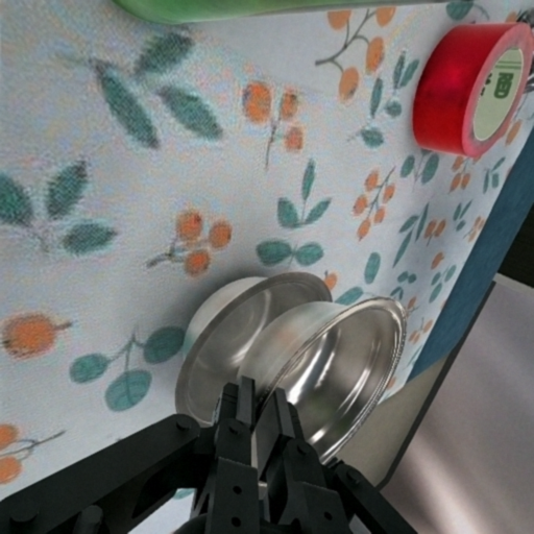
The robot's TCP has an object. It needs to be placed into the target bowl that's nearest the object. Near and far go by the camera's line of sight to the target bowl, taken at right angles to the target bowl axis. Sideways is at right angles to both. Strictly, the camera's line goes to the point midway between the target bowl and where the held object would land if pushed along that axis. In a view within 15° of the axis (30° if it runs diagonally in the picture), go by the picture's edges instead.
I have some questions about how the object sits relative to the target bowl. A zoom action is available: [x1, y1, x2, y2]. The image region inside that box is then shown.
[100, 210, 380, 490]
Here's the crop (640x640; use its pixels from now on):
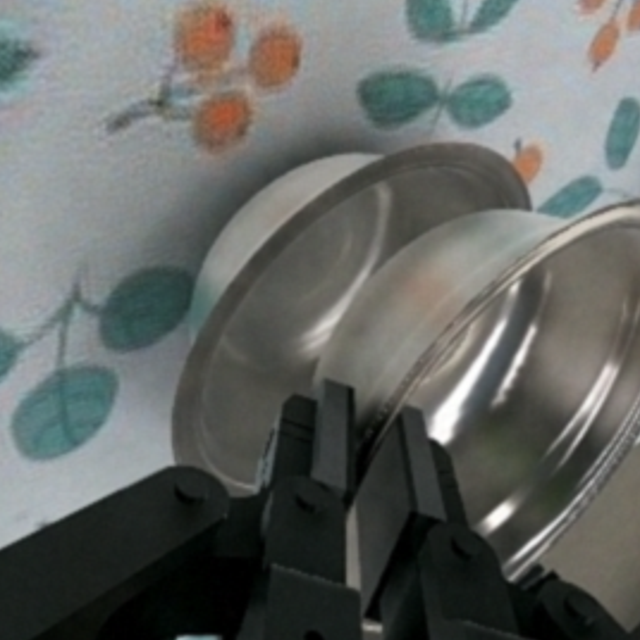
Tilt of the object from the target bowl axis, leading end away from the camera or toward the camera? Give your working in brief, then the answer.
Leading end at (420, 331)
30 mm back along its center line: (494, 398)
If it were straight, that would be at (493, 401)
The difference has a component of 1.6 px toward the camera
At about 1.58 px/mm, that's 1.6 / 1.58 = 1.0 mm
Its tail end leans asin(1.0 / 30) = 2° that way, so its leading end points away from the camera
=> Away
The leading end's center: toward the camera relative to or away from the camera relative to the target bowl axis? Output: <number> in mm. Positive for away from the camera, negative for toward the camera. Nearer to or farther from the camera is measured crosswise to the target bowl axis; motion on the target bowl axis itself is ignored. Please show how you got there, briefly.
Leading end at (420, 331), target bowl at (378, 336)
Gap along the axis ≈ 13.9 mm
Pushed straight in, it lands at (390, 302)
Its miss has a component of 14.0 px toward the camera
Scale that way ≈ 1.79 px/mm
Offset = 14.0 / 1.79 = 7.8 mm
=> -7.8
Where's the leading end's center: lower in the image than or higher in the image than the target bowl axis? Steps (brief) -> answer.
Leading end at (420, 331), target bowl at (378, 336)
Gap along the axis ≈ 13.9 mm
Pushed straight in, it lands at (390, 302)
Its miss has a component of 32.4 px up in the image
Scale that way ≈ 3.36 px/mm
Offset = 32.4 / 3.36 = 9.6 mm
=> Higher
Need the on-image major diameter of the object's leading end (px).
252 px
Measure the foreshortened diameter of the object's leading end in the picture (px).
134 px
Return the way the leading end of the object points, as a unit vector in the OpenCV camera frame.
[-0.61, -0.41, 0.68]
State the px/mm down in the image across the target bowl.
3.3
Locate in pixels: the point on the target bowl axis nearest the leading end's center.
(407, 365)
